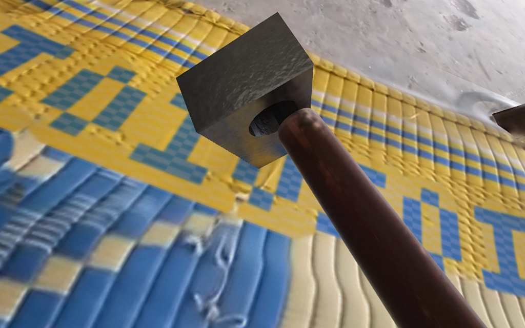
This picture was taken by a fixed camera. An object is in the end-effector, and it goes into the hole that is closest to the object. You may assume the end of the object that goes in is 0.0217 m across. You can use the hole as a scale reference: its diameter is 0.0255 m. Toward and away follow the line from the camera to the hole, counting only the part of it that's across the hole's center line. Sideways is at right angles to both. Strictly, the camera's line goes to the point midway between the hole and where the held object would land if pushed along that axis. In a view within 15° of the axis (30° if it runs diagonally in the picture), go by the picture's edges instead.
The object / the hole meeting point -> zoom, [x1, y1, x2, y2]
[240, 70, 460, 290]
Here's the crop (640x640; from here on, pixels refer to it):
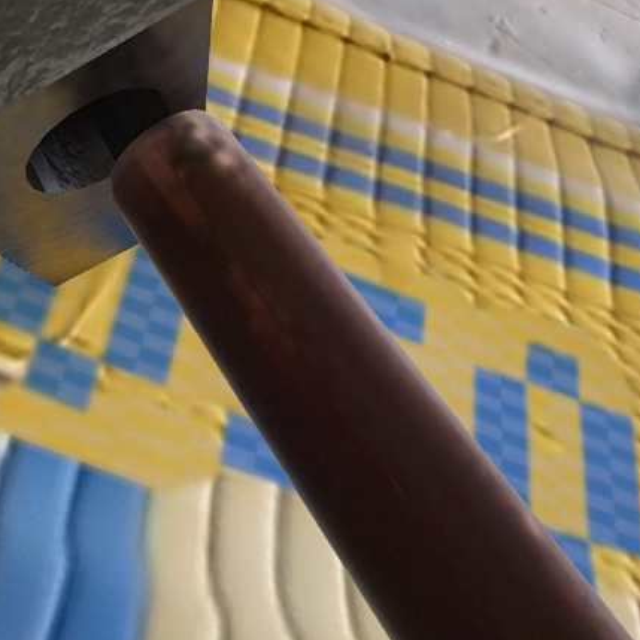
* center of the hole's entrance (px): (98, 146)
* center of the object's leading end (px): (160, 155)
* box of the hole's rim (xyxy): [25, 88, 170, 192]
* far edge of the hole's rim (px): (117, 172)
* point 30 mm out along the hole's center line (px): (188, 312)
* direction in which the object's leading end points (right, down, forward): [-0.45, -0.82, 0.35]
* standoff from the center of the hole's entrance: 3.5 mm
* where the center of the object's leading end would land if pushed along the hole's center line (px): (151, 138)
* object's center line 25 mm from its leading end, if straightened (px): (234, 283)

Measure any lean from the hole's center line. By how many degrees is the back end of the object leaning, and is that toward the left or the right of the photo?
4°, toward the right.

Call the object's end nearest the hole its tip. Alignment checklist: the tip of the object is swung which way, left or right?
left

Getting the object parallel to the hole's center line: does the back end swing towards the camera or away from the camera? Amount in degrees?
4° away

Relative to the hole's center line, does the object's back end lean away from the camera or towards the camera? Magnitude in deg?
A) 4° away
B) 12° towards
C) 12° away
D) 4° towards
D

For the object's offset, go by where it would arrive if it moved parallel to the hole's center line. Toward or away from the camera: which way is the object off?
Away from the camera

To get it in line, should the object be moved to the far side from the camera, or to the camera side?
To the camera side, 8.0 mm.
